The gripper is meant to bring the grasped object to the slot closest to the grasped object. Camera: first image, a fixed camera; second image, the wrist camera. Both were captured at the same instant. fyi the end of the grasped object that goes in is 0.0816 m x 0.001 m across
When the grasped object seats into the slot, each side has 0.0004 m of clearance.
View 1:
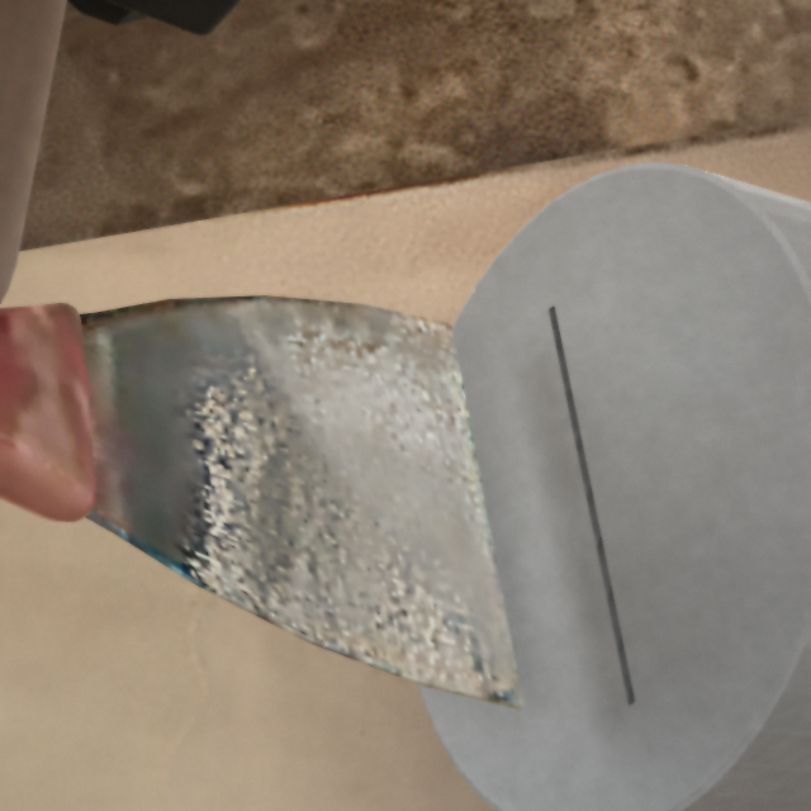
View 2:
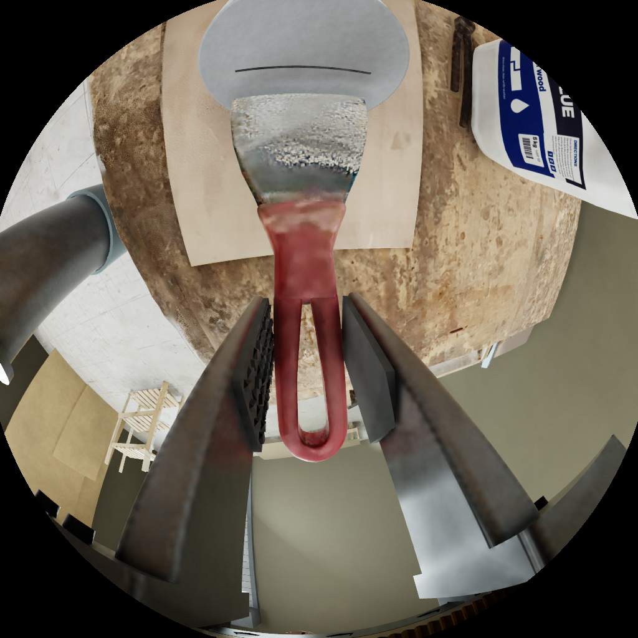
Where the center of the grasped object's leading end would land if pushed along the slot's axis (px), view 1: (542, 516)
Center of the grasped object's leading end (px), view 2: (299, 93)
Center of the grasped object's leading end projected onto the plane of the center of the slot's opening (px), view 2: (298, 82)
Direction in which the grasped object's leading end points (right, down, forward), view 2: [-0.05, -1.00, 0.00]
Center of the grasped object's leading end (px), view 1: (484, 506)
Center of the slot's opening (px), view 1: (589, 495)
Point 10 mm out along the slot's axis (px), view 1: (547, 488)
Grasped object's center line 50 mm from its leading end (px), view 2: (299, 145)

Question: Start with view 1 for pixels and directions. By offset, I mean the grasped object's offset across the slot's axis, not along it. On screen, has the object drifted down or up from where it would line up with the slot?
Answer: Down

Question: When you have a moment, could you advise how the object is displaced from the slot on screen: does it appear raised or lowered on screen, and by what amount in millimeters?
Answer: Lowered, 5.3 mm
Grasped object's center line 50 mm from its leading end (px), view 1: (264, 456)

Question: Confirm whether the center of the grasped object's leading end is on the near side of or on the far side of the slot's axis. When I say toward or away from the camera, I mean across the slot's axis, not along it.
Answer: Far side

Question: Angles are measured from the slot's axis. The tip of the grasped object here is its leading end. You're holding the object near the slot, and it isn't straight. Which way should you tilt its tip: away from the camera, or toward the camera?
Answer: toward

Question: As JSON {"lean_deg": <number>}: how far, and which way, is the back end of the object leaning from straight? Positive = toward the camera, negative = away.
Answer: {"lean_deg": 3}

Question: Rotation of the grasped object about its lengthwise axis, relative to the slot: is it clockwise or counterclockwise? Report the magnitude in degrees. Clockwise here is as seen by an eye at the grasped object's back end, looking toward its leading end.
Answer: Counterclockwise, 1°
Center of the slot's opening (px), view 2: (304, 66)

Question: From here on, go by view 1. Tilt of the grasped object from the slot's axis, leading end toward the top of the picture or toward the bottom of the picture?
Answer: Down

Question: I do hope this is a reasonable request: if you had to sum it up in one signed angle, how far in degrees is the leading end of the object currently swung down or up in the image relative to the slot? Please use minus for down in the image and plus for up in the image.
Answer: -3°
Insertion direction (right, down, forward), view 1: [0.82, 0.16, 0.54]
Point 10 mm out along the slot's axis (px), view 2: (304, 74)

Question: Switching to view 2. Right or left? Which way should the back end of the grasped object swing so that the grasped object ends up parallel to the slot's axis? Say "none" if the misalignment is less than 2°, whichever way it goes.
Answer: none

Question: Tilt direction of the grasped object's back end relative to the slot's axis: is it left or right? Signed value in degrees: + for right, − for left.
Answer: 0

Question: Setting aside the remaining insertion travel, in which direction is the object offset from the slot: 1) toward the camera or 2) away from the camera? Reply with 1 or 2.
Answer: 2
